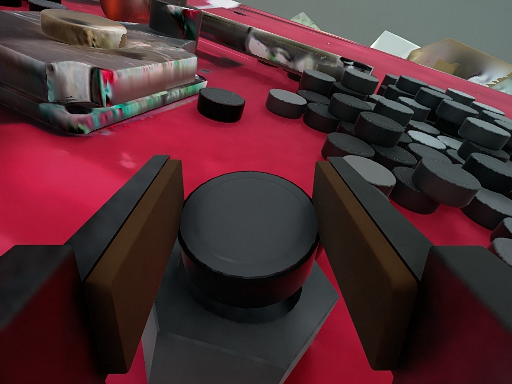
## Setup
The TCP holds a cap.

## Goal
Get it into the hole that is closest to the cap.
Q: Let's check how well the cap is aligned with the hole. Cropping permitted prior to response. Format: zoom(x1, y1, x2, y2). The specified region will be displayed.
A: zoom(130, 114, 400, 384)
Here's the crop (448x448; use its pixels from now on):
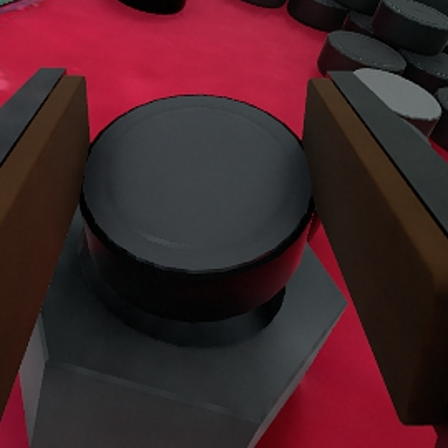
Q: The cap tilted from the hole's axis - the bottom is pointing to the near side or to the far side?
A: far side
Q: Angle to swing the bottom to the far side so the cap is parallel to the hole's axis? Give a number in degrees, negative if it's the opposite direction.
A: -14.5
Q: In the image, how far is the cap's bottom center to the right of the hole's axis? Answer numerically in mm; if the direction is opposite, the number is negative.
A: 0.3
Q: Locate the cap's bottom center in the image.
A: (197,226)
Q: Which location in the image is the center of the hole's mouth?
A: (185,253)
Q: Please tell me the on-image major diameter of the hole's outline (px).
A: 214
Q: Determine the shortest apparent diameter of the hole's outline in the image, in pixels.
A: 155
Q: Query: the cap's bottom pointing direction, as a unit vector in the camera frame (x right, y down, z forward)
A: [-0.03, 0.71, 0.70]
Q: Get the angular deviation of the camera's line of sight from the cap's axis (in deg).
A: 35.2
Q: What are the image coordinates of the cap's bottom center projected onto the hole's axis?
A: (194,227)
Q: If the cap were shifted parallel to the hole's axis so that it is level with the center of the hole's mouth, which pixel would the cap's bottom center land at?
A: (187,252)
